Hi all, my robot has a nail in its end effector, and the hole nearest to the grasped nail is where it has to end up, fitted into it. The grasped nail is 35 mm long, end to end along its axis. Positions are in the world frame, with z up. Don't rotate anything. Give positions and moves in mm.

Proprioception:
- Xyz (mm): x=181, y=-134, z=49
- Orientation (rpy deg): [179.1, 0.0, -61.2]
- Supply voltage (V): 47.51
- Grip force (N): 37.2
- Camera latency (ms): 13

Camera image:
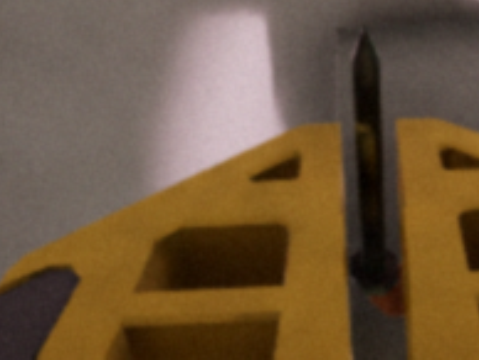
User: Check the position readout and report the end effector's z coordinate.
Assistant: 49 mm
